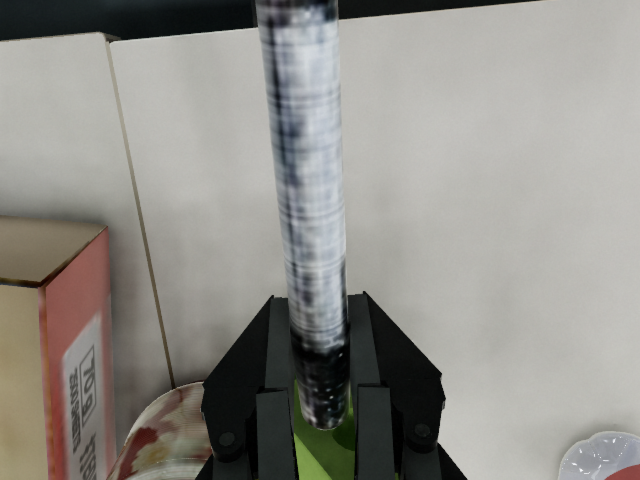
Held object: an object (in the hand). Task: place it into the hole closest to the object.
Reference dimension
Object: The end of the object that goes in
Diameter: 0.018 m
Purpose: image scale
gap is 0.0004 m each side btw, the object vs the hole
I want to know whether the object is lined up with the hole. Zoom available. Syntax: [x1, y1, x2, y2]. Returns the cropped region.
[180, 220, 440, 480]
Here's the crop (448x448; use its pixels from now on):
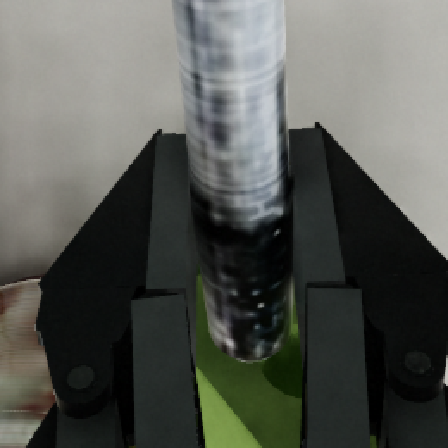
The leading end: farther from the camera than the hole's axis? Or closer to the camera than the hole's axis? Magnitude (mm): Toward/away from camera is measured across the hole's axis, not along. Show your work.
Leading end at [251, 335], hole at [302, 360]
Gap along the axis ≈ 9.4 mm
Pushed straight in, it lands at [247, 365]
Its miss has a component of 16.5 px closer to the camera
Scale that way ≈ 3.92 px/mm
Offset = 16.5 / 3.92 = 4.2 mm
=> 4.2 mm closer
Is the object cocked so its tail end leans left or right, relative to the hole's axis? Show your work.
Leading end at [251, 335]
50 mm back along its center line: [238, 144]
If it were straight, that would be at [282, 142]
The difference has a component of 42.4 px left
At about 5.75 px/mm, that's 42.4 / 5.75 = 7.4 mm
Its tail end leans asin(7.4 / 50) = 9° that way, so its leading end points right
=> left
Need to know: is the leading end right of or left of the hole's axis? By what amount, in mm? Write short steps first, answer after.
Leading end at [251, 335], hole at [302, 360]
Gap along the axis ≈ 9.4 mm
Pushed straight in, it lands at [247, 365]
Its miss has a component of 54.2 px left
Scale that way ≈ 4.81 px/mm
Offset = 54.2 / 4.81 = 11.3 mm
=> 11.3 mm left
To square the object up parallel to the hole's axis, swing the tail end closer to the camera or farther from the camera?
farther
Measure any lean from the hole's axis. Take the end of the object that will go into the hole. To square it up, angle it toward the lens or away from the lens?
Toward the lens
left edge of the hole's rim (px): [258, 350]
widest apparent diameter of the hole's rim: 90 px
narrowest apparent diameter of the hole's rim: 72 px
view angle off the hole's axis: 39 deg
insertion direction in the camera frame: [-0.10, 0.84, 0.53]
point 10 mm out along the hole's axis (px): [309, 328]
